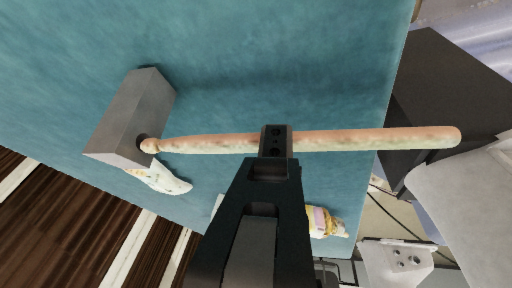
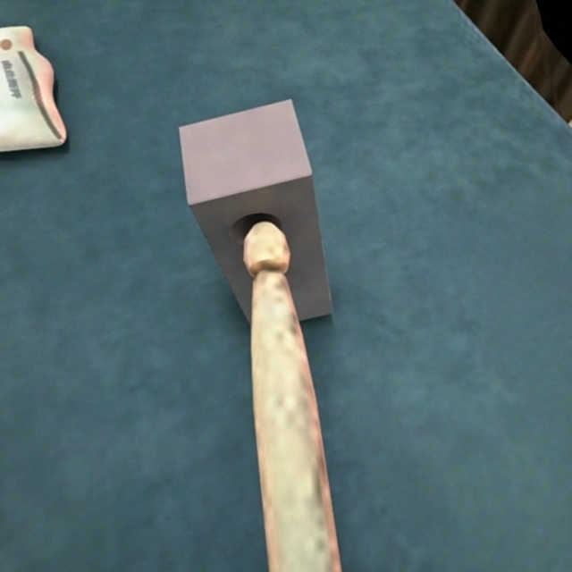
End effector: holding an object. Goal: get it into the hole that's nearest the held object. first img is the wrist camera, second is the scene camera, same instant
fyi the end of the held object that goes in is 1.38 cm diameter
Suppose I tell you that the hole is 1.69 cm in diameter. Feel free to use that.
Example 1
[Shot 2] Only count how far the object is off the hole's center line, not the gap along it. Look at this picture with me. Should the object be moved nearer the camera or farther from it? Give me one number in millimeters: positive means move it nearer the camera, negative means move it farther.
-5.2 mm

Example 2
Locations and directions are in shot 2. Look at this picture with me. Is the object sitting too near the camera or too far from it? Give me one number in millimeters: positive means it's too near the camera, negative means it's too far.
+5.2 mm

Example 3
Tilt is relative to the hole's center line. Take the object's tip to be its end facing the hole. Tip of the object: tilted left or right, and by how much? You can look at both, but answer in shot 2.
Right by 4°

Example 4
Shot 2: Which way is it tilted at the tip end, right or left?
right

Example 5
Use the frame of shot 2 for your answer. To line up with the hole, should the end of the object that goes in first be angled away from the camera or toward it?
away

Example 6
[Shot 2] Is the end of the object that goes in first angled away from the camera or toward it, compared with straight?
toward
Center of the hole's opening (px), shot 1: (144, 142)
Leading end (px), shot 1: (141, 146)
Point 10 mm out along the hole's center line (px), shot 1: (153, 142)
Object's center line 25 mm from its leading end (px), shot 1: (167, 145)
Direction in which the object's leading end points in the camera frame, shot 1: [-0.99, 0.03, 0.14]
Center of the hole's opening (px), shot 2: (255, 230)
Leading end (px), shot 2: (262, 224)
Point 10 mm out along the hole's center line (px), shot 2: (261, 255)
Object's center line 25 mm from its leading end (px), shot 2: (271, 296)
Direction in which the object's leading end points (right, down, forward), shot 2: [-0.12, -0.88, 0.45]
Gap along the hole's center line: 2.1 mm
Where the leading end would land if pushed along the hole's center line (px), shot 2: (261, 218)
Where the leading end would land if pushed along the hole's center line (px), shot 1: (139, 146)
